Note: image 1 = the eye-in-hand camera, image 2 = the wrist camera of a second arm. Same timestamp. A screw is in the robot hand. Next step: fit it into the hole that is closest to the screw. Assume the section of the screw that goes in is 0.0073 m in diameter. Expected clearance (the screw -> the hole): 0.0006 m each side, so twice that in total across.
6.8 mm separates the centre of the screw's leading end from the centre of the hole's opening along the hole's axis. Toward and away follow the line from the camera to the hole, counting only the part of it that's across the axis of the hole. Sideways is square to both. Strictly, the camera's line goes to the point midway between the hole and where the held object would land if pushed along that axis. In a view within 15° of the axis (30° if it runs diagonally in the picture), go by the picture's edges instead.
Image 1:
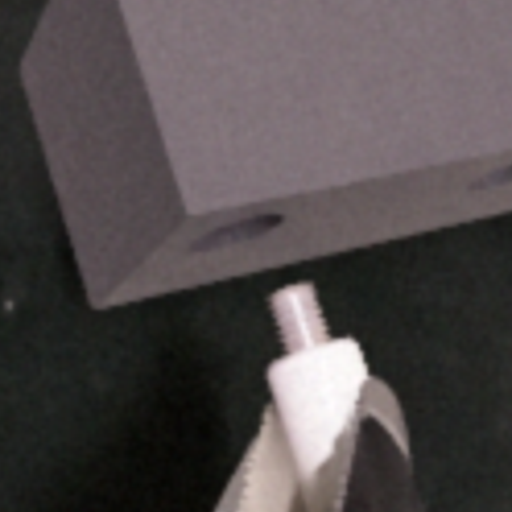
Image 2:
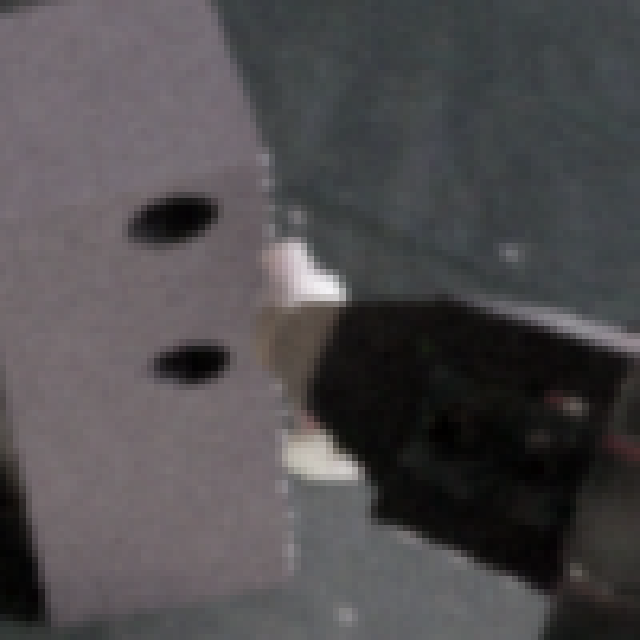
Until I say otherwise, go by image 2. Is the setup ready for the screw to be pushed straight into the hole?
Not yet. Move the screw 8 mm to the left. Then slide it straight in.
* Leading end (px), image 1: (288, 287)
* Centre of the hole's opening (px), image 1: (235, 233)
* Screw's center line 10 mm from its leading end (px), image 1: (330, 416)
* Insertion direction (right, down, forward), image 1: [-0.31, -0.94, 0.16]
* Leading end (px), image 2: (283, 249)
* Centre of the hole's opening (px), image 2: (172, 221)
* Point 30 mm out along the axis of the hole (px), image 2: (256, 473)
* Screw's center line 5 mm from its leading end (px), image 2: (296, 290)
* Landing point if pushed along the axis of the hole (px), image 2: (263, 193)
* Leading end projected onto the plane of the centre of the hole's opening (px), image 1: (260, 202)

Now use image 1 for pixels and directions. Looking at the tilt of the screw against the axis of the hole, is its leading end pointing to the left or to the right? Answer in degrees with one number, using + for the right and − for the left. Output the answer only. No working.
0
